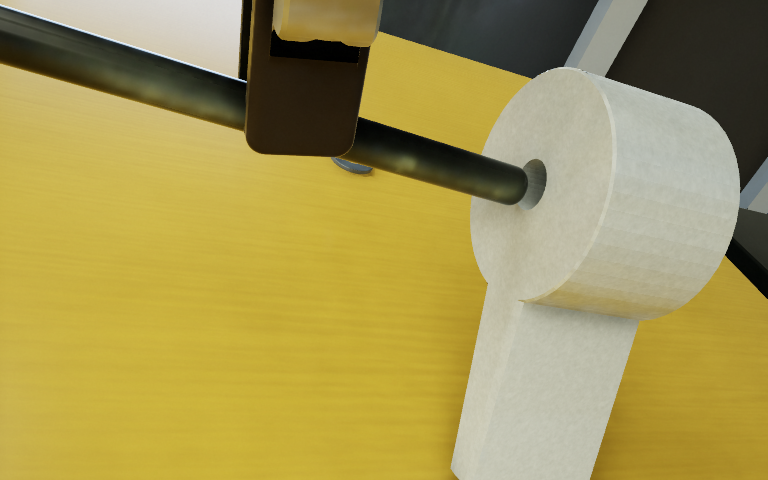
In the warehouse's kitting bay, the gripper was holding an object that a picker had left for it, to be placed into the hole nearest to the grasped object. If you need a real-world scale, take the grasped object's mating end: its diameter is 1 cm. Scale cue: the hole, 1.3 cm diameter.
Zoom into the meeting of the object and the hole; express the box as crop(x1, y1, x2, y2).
crop(440, 120, 610, 290)
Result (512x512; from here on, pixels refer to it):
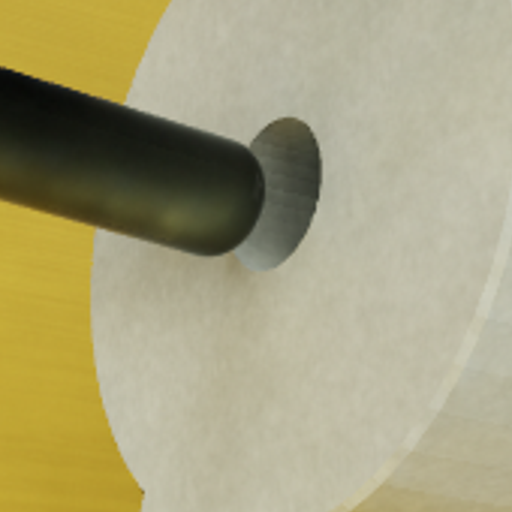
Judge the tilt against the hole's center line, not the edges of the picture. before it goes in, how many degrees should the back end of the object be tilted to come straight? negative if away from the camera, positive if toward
-3°
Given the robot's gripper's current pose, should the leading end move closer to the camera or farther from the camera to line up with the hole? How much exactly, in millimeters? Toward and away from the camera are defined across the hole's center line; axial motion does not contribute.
0.6 mm closer
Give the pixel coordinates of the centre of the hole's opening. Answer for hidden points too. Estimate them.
[273, 194]
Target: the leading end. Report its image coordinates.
[242, 206]
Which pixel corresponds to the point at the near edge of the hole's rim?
[317, 204]
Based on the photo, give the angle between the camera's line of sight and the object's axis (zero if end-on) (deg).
55
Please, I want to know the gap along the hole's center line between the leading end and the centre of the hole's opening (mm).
2.2
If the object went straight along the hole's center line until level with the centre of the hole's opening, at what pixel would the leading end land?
[264, 211]
